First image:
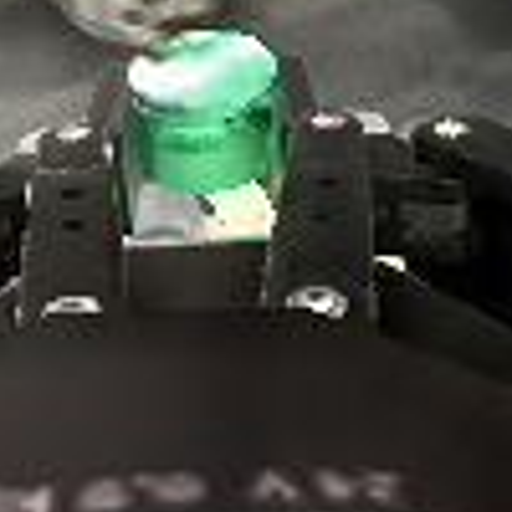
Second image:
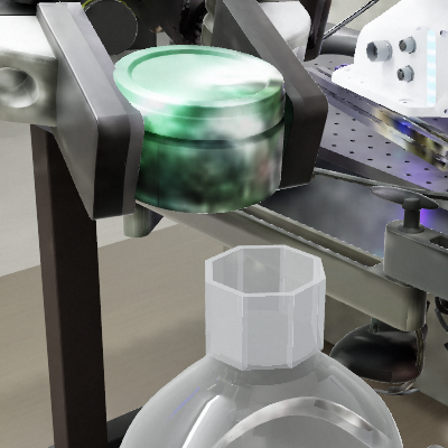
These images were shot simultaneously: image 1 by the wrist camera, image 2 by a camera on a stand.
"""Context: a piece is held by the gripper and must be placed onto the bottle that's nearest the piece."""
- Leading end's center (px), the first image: (207, 147)
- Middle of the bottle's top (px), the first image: (152, 222)
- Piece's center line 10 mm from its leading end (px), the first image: (203, 109)
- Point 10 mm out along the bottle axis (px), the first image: (147, 193)
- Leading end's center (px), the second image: (197, 173)
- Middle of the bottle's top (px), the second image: (264, 269)
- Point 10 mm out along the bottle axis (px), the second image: (265, 223)
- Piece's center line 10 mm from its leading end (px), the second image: (199, 124)
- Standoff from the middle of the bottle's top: 22.7 mm
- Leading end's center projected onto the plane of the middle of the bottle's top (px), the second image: (199, 284)
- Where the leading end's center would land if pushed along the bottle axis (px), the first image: (213, 216)
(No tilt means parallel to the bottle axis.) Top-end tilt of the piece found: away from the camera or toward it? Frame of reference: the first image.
The top end is tilted 7° away from the camera.
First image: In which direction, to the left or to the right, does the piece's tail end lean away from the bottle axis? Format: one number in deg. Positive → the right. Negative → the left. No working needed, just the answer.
1
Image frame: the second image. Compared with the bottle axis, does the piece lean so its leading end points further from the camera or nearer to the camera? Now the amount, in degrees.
Further, 7 deg
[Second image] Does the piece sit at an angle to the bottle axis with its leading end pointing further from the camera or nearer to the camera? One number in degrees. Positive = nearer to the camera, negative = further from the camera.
-7
